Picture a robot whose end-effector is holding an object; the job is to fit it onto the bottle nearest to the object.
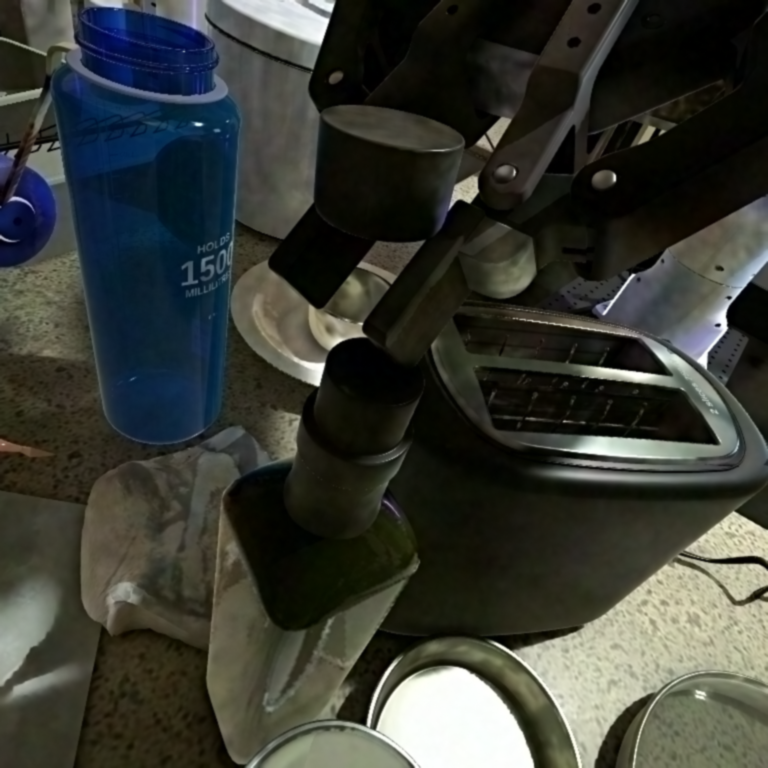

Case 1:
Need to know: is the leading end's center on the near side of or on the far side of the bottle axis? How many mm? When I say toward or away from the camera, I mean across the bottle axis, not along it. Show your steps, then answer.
Leading end at (379, 214), bottle at (376, 369)
Gap along the axis ≈ 28.6 mm
Pushed straight on, it lands at (351, 314)
Its miss has a component of 44.9 px to the far side
Scale that way ≈ 2.4 px/mm
Offset = 44.9 / 2.4 = 18.7 mm
So: far side, 18.7 mm
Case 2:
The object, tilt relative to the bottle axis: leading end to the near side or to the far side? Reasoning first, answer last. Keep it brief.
If it were straight, the object would be seen about 66° from end-on
It's seen about 69° from end-on
Its top leans 69 - 66 = 3° to the far side, so its leading end points to the near side
So: near side
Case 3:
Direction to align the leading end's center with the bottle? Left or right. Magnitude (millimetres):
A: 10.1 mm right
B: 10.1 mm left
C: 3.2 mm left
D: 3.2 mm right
A
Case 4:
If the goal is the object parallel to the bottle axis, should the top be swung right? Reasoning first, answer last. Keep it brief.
Leading end at (379, 214)
10 mm back along its center line: (386, 170)
If it were straight, that would be at (391, 172)
The difference has a component of 5.1 px left
At about 4.65 px/mm, that's 5.1 / 4.65 = 1.1 mm
Its top leans asin(1.1 / 10) = 6° that way, so its leading end points right
So: yes
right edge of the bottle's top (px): (425, 384)
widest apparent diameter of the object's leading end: 130 px
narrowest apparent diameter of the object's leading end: 50 px
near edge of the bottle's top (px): (367, 404)
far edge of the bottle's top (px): (384, 339)
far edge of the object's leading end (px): (388, 193)
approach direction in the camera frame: [-0.26, 0.70, 0.66]
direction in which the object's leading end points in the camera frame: [-0.16, 0.75, 0.64]
